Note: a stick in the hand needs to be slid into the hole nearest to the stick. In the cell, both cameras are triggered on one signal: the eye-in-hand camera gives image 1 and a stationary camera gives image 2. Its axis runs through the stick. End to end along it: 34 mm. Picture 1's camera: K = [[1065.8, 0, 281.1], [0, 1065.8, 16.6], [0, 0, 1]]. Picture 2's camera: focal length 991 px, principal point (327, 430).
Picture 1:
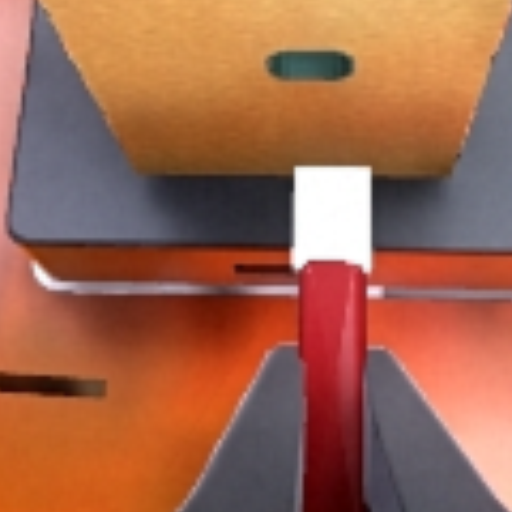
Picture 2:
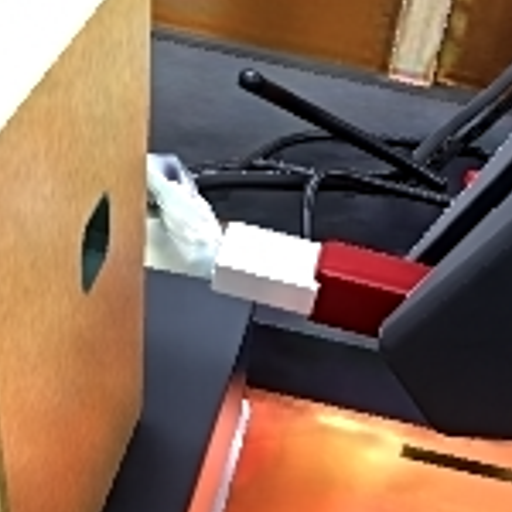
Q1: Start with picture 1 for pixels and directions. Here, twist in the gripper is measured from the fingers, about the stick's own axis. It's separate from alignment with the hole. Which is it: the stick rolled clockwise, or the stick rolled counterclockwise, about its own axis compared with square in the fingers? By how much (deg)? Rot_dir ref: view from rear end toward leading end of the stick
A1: Counterclockwise, 1°
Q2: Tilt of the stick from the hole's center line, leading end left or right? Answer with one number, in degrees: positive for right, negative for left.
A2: 0
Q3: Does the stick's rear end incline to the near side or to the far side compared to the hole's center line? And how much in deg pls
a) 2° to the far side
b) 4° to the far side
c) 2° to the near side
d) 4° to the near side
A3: b
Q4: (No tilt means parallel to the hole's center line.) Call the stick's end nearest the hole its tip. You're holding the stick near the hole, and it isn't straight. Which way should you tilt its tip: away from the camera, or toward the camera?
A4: away
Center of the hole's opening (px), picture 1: (310, 65)
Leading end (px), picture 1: (332, 172)
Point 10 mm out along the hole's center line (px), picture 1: (309, 152)
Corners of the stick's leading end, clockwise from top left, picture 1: (294, 167), (370, 168), (369, 176), (294, 175)
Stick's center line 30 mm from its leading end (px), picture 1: (331, 480)
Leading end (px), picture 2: (220, 254)
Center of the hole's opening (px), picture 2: (96, 243)
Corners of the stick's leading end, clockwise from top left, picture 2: (230, 219), (225, 248), (209, 291), (214, 261)
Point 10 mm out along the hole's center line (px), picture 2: (194, 263)
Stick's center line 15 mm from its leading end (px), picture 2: (362, 291)
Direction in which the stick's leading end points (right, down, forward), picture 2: [-0.97, -0.24, -0.05]
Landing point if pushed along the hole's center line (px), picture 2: (103, 231)
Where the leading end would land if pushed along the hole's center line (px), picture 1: (332, 66)
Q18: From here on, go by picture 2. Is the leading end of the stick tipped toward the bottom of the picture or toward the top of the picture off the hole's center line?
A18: Up
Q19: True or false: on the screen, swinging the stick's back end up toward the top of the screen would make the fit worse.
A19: False
